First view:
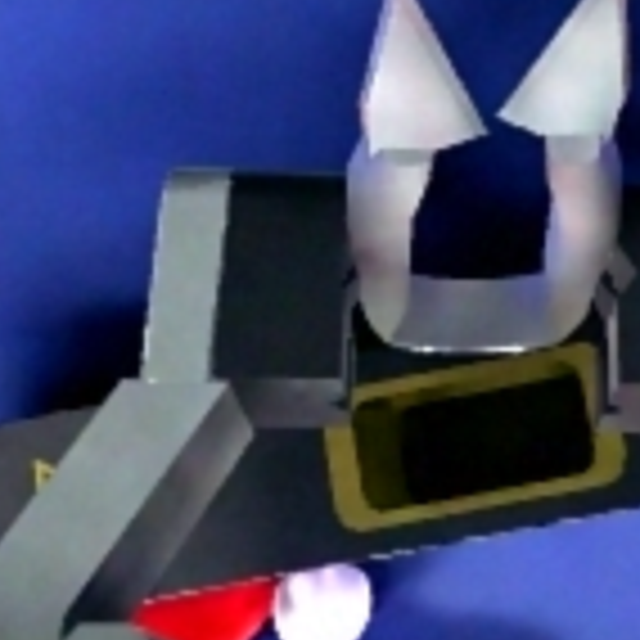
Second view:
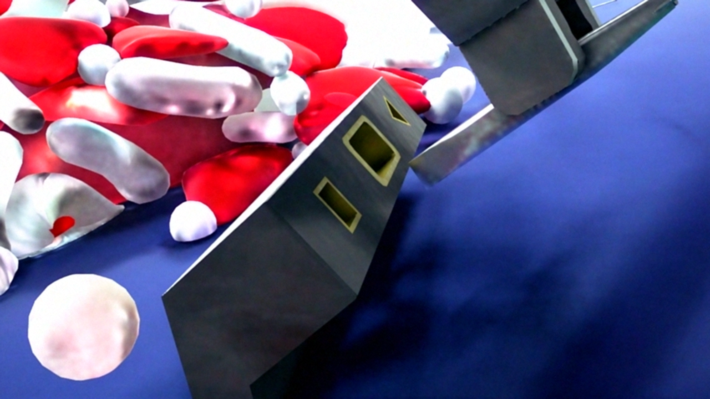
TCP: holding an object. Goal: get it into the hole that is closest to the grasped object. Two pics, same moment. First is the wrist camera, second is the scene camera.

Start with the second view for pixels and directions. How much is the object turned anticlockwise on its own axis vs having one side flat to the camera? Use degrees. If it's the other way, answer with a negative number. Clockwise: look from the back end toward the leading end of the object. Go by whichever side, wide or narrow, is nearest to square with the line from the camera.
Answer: +1
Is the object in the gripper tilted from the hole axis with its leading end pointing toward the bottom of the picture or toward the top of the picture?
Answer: up
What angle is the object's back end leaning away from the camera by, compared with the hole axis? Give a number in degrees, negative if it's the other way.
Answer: -11
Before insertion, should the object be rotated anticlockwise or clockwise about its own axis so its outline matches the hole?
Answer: anticlockwise
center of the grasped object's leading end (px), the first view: (472, 316)
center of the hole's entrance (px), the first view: (471, 436)
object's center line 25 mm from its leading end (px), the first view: (477, 270)
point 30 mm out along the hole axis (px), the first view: (416, 432)
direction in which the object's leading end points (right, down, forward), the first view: [-0.08, 0.31, 0.95]
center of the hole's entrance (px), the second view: (373, 148)
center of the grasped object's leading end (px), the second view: (420, 174)
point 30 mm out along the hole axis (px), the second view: (462, 68)
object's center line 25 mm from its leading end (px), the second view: (499, 118)
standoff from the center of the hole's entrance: 5.2 mm
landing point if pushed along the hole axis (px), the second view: (404, 187)
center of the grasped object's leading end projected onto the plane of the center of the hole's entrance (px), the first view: (480, 320)
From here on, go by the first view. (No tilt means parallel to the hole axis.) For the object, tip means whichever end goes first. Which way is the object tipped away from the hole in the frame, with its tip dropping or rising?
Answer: dropping
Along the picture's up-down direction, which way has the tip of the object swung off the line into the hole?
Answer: Downward
